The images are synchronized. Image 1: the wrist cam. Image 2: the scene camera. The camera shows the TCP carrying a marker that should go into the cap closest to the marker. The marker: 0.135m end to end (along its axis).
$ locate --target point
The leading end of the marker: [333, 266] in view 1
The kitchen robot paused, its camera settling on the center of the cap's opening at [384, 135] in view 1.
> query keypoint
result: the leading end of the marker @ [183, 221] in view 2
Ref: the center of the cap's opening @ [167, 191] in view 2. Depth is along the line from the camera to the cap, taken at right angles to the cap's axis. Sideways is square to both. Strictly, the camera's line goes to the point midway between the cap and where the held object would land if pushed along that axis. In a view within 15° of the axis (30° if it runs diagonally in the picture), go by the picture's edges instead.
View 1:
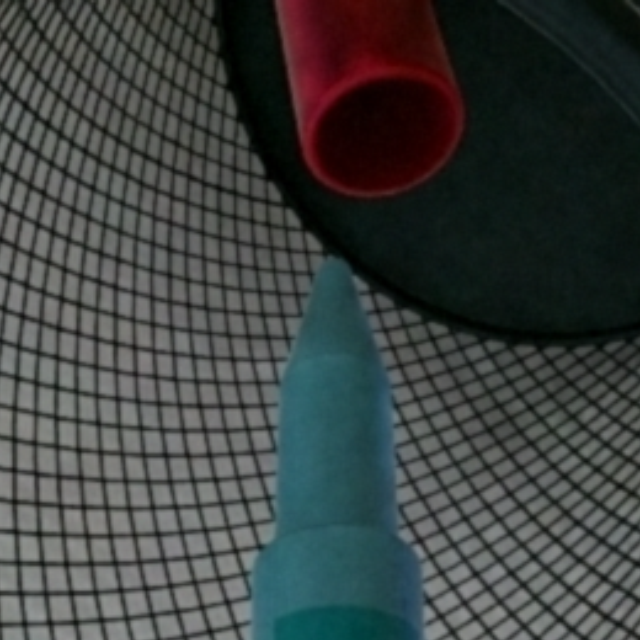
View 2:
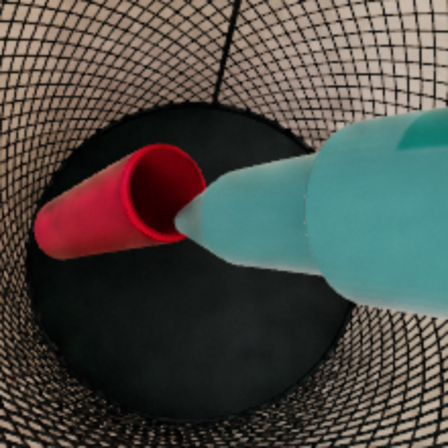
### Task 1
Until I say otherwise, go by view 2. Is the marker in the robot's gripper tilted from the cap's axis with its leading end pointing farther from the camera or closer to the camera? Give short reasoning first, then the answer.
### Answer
If it were straight, the marker would be seen about 36° from end-on
It's seen about 27° from end-on
Its back end leans 36 - 27 = 9° closer to the camera, so its leading end points farther from the camera
Final answer: farther
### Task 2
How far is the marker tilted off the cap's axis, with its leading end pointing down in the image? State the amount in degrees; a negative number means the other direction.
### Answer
-4
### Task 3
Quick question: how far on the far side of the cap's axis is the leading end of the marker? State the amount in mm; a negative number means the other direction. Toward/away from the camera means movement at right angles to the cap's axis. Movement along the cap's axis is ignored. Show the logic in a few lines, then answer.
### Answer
View 2: leading end at [183, 221], cap at [167, 191]
View 1: leading end at [333, 266], cap at [384, 135]
Let g be the gap along the axis, d the offset away from view 2's camera, and s the offset downward in view 2
s ≈ 4.9 mm
In view 2 it looks 0.8 mm out along the axis: 0.58 g + 0.82 d - 0.04 s = 0.8
In view 1 it looks -8.0 mm across the axis (right is positive): 0.97 d - 0.24 s = -8.0
Solving: g = 11.7 mm, d = -7.0 mm
Final answer: -7.0
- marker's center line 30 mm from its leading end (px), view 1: [336, 522]
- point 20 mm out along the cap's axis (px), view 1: [421, 285]
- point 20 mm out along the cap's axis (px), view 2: [251, 166]
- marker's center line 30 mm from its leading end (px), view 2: [333, 213]
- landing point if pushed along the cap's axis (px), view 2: [140, 232]
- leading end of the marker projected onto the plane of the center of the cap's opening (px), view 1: [314, 181]
